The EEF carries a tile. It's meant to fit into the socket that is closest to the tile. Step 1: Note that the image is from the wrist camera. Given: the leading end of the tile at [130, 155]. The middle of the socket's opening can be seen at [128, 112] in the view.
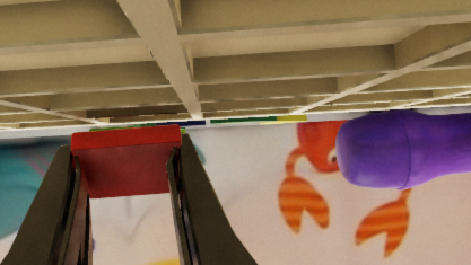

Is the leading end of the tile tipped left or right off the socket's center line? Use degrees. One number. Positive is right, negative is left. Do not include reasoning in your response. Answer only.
1.0
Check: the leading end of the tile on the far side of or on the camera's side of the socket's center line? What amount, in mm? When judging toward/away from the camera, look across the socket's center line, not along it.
Unclear from this view: somewhere between 7.0 mm to the far side and 22.0 mm to the far side. A closer look or another angle would help.
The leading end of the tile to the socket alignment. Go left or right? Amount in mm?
0.1 mm left
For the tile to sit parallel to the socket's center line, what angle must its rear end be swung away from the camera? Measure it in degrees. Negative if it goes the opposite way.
32.2
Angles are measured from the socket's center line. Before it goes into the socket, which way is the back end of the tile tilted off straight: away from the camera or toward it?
The back end is tilted 32.2° toward the camera.
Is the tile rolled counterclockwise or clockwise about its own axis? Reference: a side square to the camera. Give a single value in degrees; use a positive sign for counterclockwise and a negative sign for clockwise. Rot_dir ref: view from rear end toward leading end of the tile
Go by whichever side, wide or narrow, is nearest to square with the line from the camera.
5.2
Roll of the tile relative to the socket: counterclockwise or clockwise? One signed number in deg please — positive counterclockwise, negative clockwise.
-4.1
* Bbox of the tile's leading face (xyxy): [70, 123, 182, 183]
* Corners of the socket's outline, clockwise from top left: [54, 111], [182, 104], [188, 112], [86, 118]
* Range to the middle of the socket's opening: 11.6 cm
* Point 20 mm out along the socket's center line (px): [132, 199]
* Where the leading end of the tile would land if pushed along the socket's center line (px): [129, 115]
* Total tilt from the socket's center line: 32.2°
